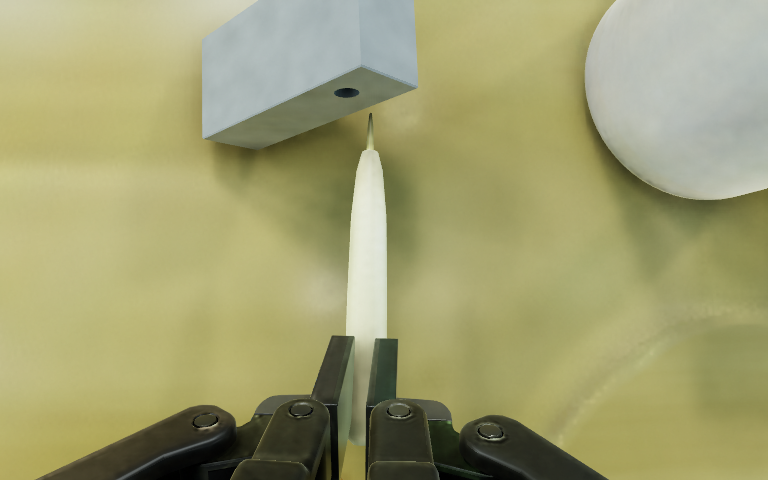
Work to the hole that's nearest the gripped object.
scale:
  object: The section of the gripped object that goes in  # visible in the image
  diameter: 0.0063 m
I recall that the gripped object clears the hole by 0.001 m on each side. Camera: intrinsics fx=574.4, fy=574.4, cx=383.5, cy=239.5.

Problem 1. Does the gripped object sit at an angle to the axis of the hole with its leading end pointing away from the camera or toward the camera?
away
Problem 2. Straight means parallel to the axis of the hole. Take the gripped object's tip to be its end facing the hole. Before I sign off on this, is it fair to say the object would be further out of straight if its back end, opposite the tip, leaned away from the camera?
No
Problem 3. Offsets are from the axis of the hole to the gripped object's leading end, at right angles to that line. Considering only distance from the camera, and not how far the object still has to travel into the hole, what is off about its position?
It is too far from the camera
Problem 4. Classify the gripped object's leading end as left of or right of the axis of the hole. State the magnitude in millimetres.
right, 8 mm
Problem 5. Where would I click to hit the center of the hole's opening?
[346, 92]
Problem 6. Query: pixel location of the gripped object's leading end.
[370, 113]
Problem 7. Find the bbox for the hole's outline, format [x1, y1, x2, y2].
[334, 88, 359, 97]
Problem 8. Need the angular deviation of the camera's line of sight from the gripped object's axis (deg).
60.4°
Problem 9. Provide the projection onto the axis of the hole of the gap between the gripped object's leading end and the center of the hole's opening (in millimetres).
4 mm
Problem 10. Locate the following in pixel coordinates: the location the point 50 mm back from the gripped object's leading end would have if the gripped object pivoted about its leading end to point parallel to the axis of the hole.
[377, 262]
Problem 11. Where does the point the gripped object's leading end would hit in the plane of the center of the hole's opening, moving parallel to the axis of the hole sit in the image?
[370, 100]
